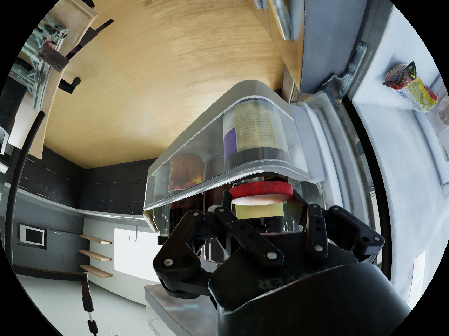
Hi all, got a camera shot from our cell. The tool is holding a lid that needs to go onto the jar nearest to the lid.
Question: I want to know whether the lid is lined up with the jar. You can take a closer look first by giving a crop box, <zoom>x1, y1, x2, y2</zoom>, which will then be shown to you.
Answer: <zoom>210, 120, 330, 240</zoom>
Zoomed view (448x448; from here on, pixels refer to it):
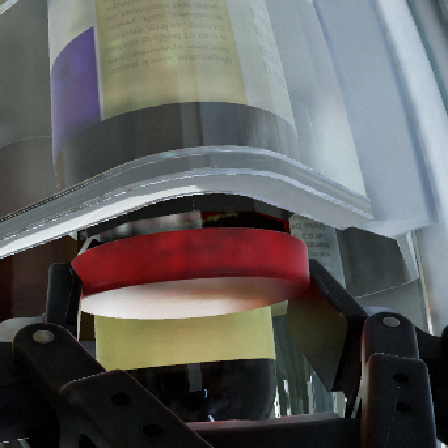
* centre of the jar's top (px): [186, 247]
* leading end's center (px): [188, 261]
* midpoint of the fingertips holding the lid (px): [181, 288]
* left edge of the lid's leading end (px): [71, 270]
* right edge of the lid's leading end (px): [305, 251]
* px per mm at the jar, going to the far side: 1.0
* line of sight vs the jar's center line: 75 deg
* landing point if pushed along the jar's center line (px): [187, 250]
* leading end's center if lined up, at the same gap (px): [187, 258]

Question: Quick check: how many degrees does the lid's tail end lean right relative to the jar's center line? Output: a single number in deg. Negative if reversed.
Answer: -1

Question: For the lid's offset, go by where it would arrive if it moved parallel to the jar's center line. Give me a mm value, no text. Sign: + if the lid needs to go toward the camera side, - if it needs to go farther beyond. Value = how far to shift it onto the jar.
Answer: 3.5
